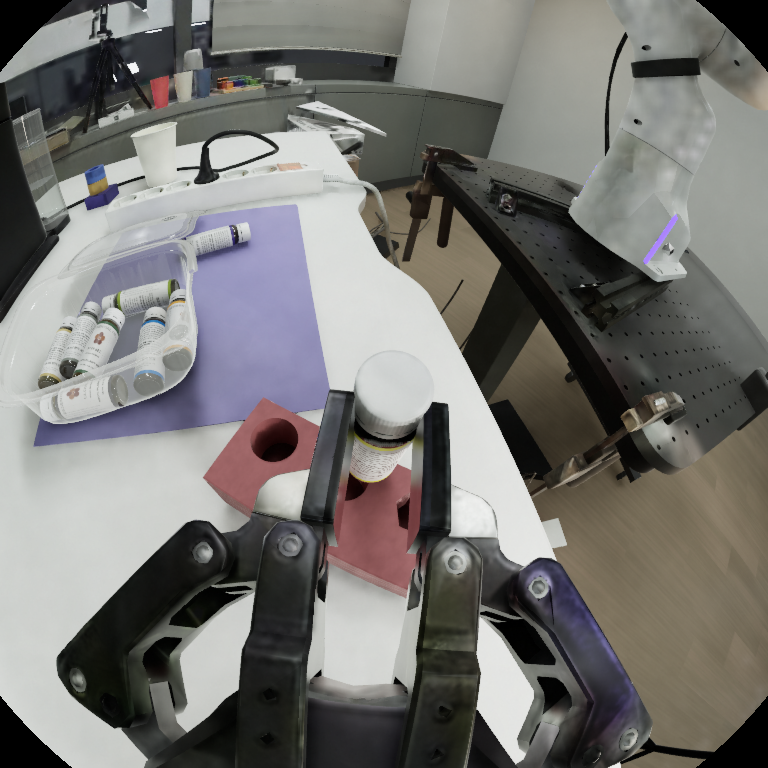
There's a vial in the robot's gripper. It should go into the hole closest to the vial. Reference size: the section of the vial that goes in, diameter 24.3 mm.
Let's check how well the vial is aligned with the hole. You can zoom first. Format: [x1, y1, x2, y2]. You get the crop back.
[250, 250, 530, 530]
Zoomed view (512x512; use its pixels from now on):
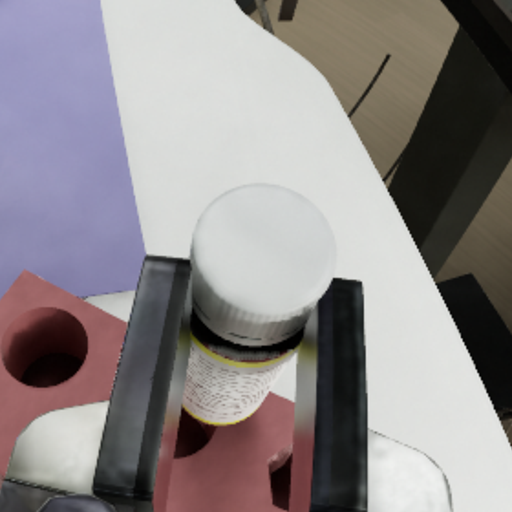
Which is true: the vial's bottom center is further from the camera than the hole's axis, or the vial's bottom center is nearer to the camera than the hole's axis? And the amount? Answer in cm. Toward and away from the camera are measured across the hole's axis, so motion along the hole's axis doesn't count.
Further, 0.61 cm
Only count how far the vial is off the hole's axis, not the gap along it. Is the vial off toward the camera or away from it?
away
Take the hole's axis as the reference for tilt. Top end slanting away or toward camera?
toward
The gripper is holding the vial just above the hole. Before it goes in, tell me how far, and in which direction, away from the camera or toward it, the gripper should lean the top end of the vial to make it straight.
10 degrees, away from the camera
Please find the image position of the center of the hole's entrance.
(171,413)
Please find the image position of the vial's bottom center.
(219,381)
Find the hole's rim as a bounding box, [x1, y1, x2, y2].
[124, 370, 218, 458]
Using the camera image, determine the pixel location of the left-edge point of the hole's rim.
(124,404)
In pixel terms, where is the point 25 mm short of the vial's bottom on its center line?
(228,354)
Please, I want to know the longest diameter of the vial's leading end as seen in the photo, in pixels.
92 px
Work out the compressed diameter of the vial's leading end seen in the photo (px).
88 px
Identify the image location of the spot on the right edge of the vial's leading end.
(264,389)
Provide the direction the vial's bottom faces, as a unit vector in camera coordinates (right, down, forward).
[-0.12, 0.44, 0.89]
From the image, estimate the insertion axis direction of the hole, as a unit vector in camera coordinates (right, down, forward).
[-0.14, 0.59, 0.80]
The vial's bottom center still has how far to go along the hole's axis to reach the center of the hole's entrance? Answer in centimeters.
1.26 cm
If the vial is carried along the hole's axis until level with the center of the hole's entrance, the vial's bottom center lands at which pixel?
(214,399)
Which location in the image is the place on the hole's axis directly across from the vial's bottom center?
(173,395)
